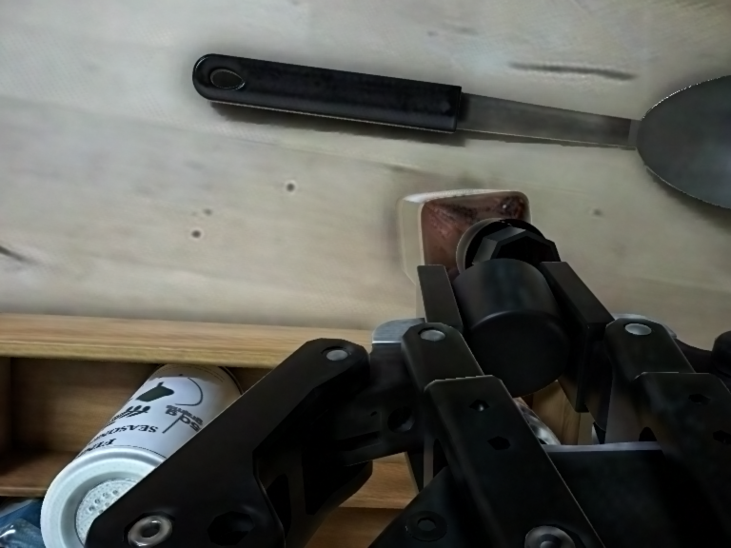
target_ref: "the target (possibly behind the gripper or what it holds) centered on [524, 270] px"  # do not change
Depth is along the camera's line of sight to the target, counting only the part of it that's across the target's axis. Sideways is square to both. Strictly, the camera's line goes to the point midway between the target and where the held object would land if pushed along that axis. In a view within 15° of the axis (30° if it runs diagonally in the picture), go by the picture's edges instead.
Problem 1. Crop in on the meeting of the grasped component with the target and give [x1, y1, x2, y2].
[360, 150, 640, 430]
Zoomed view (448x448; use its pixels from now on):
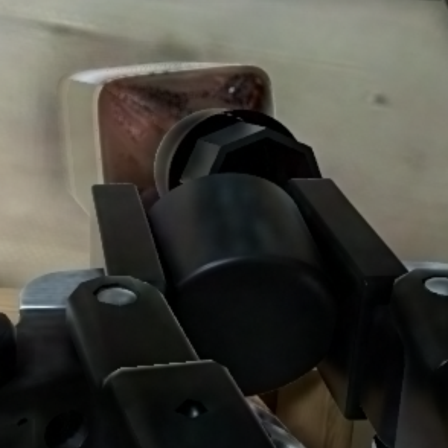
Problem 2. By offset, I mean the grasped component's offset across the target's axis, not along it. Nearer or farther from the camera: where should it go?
farther
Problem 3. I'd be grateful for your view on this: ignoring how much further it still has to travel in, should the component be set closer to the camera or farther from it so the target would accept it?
farther
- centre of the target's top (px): [264, 192]
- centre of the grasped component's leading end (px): [218, 242]
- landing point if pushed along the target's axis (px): [195, 226]
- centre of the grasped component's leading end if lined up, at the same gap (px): [292, 204]
